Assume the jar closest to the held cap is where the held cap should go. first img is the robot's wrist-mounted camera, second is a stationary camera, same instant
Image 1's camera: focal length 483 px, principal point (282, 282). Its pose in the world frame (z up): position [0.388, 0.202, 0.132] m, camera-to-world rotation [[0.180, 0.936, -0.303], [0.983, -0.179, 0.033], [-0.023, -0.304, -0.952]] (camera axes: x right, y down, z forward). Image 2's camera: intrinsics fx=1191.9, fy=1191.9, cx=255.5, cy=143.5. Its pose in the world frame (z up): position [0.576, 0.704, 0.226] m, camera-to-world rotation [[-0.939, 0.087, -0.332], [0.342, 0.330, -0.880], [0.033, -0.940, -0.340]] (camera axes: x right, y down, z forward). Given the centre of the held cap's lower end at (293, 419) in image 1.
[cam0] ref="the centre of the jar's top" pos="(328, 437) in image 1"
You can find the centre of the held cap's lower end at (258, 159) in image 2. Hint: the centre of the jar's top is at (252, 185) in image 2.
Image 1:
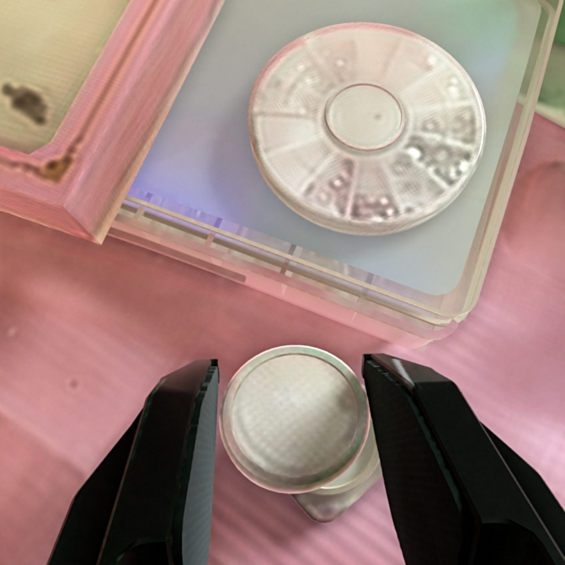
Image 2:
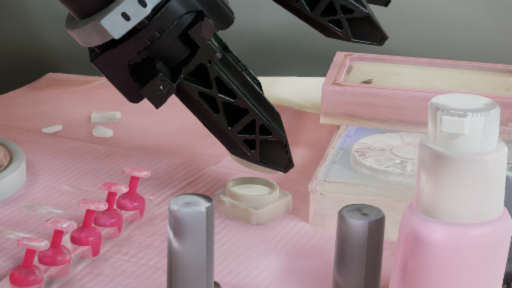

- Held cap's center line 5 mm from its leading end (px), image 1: (295, 413)
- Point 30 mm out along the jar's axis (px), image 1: (339, 437)
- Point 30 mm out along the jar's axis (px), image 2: (254, 126)
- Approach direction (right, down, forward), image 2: [-0.03, 0.94, 0.34]
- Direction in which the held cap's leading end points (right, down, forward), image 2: [-0.26, 0.90, 0.35]
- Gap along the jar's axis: 10 mm
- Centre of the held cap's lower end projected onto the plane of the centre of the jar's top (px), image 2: (257, 179)
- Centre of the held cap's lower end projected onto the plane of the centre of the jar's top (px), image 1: (293, 421)
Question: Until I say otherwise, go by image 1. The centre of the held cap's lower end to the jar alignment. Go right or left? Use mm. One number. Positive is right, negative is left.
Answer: 8
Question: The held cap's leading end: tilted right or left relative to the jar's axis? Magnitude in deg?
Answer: Left, 3.6°
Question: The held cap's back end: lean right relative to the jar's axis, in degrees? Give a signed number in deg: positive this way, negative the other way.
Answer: 3.6
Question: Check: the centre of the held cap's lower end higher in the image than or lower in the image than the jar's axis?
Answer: Higher
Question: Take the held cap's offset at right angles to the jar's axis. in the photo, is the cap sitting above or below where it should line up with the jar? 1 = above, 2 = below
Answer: 1
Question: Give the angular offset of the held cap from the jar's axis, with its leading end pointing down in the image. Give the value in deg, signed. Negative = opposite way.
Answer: 12.8
